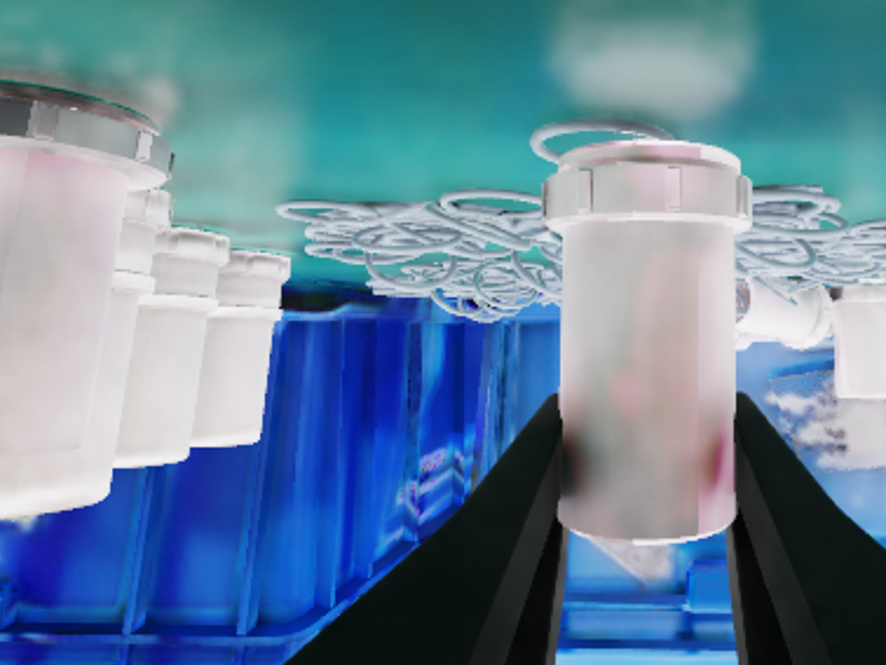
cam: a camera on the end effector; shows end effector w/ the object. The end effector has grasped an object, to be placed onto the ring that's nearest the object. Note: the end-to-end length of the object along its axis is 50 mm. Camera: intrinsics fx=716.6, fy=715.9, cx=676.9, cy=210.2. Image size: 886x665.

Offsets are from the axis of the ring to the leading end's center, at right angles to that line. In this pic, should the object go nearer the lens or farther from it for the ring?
Farther
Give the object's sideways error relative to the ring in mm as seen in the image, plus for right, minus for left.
+7.1 mm
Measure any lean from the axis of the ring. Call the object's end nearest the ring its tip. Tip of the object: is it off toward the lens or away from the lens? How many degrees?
Toward the lens, 4°
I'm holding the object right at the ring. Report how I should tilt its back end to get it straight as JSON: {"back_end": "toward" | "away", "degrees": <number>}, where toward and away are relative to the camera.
{"back_end": "toward", "degrees": 4}
